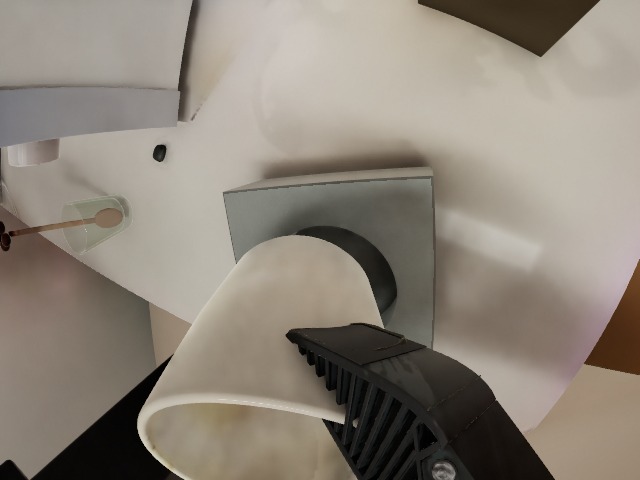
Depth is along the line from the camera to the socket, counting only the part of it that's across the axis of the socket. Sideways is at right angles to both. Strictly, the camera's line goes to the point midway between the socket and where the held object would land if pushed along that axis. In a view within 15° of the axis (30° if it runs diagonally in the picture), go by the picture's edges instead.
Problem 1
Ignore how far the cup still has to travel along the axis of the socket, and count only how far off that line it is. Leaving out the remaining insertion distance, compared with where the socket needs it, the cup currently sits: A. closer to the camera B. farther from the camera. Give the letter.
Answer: A
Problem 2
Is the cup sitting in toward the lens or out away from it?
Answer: in
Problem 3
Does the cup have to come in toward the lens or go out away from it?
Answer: out
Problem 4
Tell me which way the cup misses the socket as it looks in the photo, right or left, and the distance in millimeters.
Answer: Left, 11 millimeters
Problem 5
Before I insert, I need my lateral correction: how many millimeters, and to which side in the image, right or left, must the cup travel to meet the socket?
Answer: 11 mm, right
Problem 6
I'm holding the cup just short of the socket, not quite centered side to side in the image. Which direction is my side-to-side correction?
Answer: Rightward.
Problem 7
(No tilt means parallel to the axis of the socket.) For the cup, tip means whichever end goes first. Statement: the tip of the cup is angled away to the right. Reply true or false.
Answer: false
